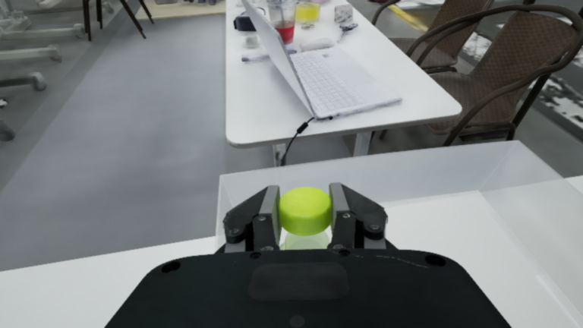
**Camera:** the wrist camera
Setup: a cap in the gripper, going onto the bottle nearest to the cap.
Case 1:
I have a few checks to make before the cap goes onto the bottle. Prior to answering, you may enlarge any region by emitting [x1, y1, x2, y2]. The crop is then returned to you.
[250, 170, 360, 280]
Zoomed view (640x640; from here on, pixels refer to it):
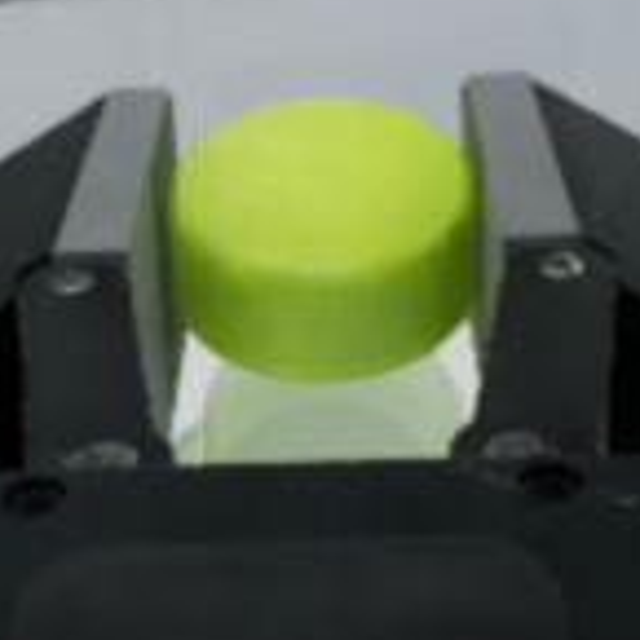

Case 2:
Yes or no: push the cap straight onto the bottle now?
No. Tilt the cap's upper end 4 degrees right and 15 degrees closer to the camera, pivoting on its lower end. Move the cap 1 mm right and 11 mm closer to the camera. Then push it straight on.
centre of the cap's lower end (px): (324, 277)
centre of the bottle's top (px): (334, 419)
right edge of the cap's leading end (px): (478, 274)
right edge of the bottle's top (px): (469, 425)
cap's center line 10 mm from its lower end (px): (320, 194)
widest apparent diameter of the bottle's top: 264 px
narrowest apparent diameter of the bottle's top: 234 px
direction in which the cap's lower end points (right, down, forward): [0.07, 0.88, 0.47]
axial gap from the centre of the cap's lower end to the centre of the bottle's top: 8 mm
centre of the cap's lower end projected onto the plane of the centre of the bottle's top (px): (324, 322)
